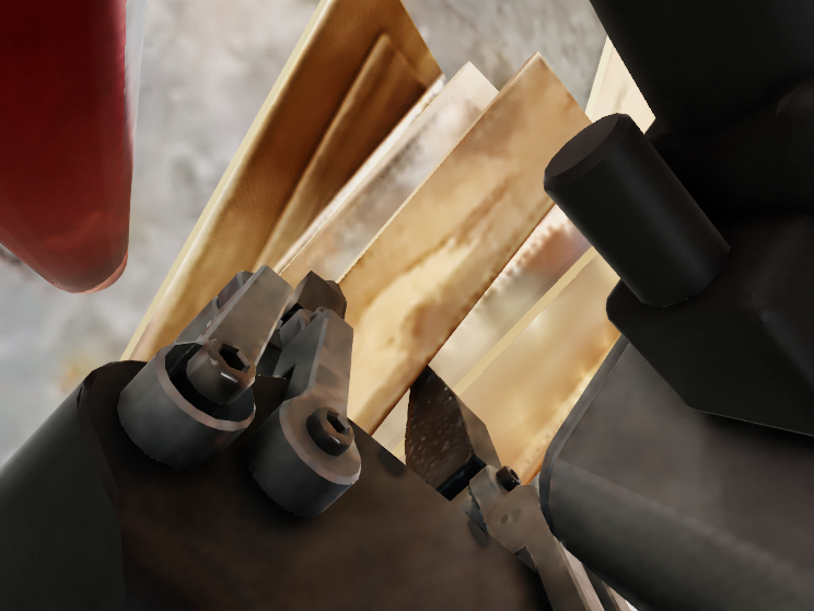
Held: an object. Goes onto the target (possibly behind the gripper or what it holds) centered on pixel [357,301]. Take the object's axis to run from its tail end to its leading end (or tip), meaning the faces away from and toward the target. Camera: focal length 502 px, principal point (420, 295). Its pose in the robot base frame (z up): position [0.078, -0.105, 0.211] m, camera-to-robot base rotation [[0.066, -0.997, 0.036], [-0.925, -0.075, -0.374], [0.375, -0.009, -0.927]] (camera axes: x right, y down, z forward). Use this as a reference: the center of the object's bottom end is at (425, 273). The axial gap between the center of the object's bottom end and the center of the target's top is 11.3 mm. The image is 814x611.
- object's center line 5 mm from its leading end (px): (430, 272)
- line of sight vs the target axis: 15°
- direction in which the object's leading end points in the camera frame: [-0.39, 0.04, 0.92]
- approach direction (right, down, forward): [-0.38, 0.01, 0.93]
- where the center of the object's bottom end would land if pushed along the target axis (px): (413, 274)
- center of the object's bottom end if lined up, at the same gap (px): (365, 301)
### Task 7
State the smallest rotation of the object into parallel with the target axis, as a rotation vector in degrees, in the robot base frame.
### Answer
[-1, -2, 0]
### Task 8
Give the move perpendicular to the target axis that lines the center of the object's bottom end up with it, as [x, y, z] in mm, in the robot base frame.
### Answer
[-11.4, 21.0, 0.0]
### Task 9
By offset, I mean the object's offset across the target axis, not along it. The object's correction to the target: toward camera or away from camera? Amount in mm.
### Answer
Toward camera, 22.5 mm.
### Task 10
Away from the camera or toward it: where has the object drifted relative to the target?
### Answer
Away from it
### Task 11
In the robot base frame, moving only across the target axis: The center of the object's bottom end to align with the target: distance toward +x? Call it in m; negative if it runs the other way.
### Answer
-0.0114
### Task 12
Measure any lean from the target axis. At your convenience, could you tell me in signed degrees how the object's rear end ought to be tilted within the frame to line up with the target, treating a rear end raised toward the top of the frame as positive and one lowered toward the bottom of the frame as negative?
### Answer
-2°
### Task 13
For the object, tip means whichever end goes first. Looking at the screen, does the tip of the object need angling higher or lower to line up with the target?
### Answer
Higher
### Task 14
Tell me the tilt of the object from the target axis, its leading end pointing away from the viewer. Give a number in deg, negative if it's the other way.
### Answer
-1
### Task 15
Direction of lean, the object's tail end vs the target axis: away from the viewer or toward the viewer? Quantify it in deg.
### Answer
1° away
